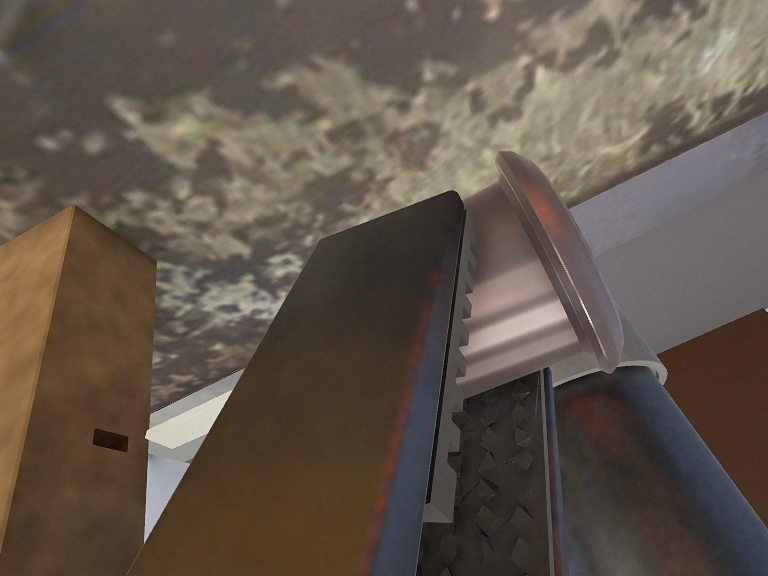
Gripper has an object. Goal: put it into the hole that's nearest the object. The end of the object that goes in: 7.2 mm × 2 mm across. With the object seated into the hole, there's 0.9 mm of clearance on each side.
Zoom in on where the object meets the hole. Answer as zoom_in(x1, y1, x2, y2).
zoom_in(70, 360, 260, 550)
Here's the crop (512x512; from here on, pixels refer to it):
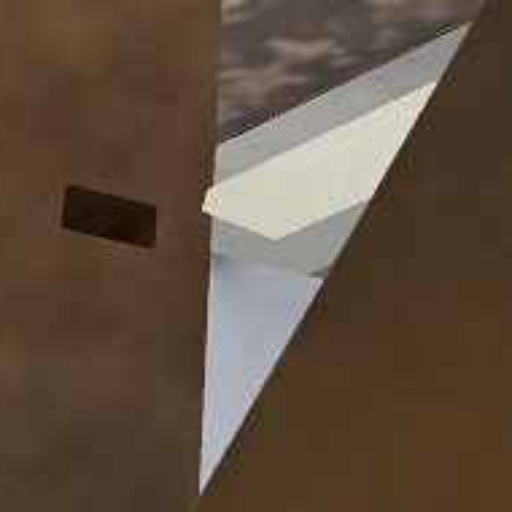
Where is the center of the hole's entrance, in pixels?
(111, 217)
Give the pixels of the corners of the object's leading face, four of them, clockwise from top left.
(206, 187), (280, 218), (275, 241), (199, 211)
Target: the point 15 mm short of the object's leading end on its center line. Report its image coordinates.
(379, 152)
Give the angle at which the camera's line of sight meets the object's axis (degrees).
42°
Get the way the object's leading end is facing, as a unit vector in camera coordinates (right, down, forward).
[-0.86, 0.43, 0.29]
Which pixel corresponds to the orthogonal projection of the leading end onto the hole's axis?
(223, 165)
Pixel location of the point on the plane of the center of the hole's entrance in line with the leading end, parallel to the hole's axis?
(128, 266)
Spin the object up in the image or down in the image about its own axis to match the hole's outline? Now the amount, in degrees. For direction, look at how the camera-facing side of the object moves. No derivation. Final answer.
down, 10°
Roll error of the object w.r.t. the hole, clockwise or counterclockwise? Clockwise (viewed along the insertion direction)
clockwise
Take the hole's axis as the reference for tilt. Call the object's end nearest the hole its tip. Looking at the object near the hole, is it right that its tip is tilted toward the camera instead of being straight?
No
